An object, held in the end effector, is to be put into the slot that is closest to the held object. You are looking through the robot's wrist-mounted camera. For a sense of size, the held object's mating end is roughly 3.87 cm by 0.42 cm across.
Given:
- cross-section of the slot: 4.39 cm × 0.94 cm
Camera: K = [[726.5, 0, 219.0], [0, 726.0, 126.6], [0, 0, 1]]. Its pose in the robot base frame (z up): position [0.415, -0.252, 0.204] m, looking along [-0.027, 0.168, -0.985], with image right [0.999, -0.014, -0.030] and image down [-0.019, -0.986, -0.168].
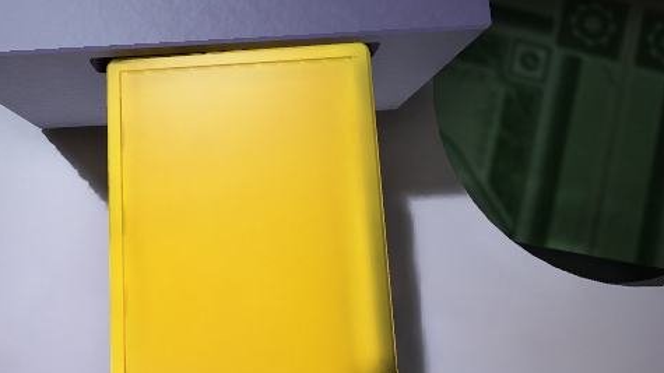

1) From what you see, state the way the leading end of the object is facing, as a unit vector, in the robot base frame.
[-0.03, 1.00, -0.01]
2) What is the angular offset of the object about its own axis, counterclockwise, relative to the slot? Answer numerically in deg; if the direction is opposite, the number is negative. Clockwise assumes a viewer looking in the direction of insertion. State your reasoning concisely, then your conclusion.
Across its leading end, its midline runs from [108, 61] to [367, 40]
Matched to the slot, that would run from [105, 56] to [365, 45]
So it's rolled about 7° counterclockwise
Final answer: 7
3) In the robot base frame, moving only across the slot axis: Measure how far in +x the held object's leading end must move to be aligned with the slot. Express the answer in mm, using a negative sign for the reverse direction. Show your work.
Move right ≈ -0.1 mm, along [1.00, 0.04, 0.01]
Move away from the camera ≈ 5.1 mm, along [0.01, 0.00, -1.00]
x: -0.1 × 1.0 + 5.1 × 0.01 = 0.0 mm
Final answer: 0.0
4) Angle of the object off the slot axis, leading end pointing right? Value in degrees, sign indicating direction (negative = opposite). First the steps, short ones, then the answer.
Leading end at [235, 51]
30 mm back along its center line: [244, 257]
If it were straight, that would be at [246, 257]
The difference has a component of 2.3 px left
At about 7.14 px/mm, that's 2.3 / 7.14 = 0.3 mm
Its back end leans asin(0.3 / 30) = 1° that way, so its leading end points right
Final answer: 1
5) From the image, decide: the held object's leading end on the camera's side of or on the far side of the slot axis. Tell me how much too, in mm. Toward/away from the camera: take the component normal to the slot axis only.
Camera's side, 5.1 mm
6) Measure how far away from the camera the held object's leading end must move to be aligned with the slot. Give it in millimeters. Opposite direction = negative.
5.1
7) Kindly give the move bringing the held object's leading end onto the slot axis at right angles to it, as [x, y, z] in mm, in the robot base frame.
[-0.1, 0.0, -5.1]
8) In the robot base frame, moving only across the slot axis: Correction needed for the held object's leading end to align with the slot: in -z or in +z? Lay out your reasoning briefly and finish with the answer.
Move right ≈ -0.1 mm, along [1.00, 0.04, 0.01]
Move away from the camera ≈ 5.1 mm, along [0.01, 0.00, -1.00]
z: -0.1 × 0.01 + 5.1 × -1.0 = -5.1 mm
Final answer: -z
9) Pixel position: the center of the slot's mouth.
[234, 58]
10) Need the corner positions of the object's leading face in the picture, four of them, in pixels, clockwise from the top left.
[104, 57], [368, 36], [366, 44], [113, 64]
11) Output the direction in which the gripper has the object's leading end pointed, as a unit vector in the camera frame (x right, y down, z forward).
[-0.04, -0.98, 0.18]
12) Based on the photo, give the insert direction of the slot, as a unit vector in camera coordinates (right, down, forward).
[-0.05, -0.98, 0.17]
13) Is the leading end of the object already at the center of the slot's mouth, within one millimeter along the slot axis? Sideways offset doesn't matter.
Yes
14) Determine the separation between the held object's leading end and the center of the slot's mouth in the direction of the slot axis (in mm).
0.3 mm
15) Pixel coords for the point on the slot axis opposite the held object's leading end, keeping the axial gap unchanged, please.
[234, 60]
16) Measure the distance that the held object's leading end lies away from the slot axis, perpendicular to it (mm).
5.1 mm
